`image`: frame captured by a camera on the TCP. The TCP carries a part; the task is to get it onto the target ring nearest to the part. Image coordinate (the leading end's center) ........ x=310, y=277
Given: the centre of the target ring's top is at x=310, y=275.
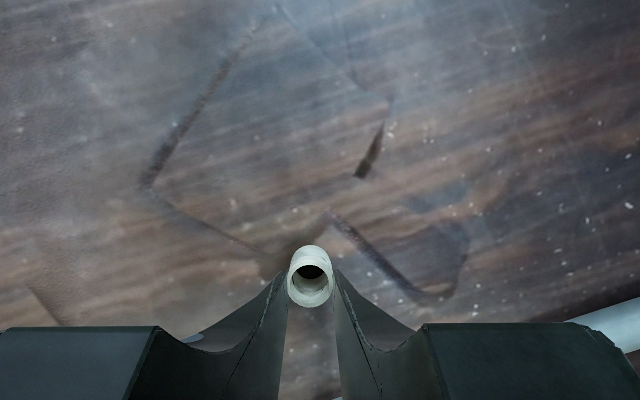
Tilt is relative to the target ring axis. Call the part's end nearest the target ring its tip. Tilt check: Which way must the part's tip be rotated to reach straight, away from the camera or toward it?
The tip must be rotated 5° toward the camera.
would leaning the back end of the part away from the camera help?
yes
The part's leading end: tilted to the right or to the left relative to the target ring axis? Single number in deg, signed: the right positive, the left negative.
+1
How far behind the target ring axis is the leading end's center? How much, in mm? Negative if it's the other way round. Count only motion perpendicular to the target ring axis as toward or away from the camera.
0
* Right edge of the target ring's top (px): x=332, y=276
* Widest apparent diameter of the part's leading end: 45 px
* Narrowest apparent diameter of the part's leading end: 44 px
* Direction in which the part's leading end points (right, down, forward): [0.00, -0.04, 1.00]
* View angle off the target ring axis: 20°
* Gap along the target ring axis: 2 mm
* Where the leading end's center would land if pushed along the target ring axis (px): x=310, y=275
